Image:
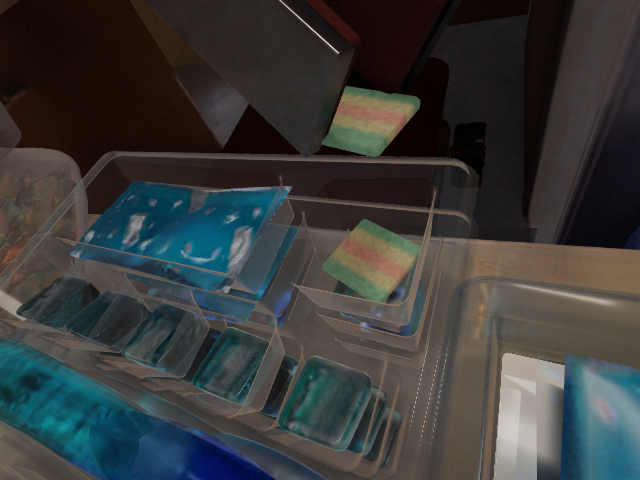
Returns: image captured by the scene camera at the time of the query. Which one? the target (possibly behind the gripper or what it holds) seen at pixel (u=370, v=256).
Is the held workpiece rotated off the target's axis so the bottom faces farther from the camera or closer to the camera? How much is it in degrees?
closer, 6°
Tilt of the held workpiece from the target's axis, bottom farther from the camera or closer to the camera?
closer
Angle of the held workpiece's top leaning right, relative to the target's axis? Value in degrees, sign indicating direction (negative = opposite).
10
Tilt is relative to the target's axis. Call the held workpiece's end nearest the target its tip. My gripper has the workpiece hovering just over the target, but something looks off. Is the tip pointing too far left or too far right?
Too far left.
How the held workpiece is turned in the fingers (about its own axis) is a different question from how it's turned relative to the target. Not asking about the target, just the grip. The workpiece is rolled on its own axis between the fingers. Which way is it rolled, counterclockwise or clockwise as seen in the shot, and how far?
Counterclockwise, 13°
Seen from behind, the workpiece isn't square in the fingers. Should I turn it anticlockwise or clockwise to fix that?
clockwise
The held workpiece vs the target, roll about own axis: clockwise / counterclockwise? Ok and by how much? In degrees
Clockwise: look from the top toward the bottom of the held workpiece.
counterclockwise, 11°
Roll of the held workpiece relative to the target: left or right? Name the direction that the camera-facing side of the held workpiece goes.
right
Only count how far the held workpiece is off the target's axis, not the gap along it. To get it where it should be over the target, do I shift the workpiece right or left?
left
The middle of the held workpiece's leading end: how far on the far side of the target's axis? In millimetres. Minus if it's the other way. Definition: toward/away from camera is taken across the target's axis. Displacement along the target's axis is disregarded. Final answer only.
9
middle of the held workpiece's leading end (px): (355, 123)
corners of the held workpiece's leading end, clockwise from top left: (288, 138), (337, 95), (421, 108), (377, 159)
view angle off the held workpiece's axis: 61°
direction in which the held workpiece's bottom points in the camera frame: [0.13, 0.68, 0.72]
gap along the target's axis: 38 mm
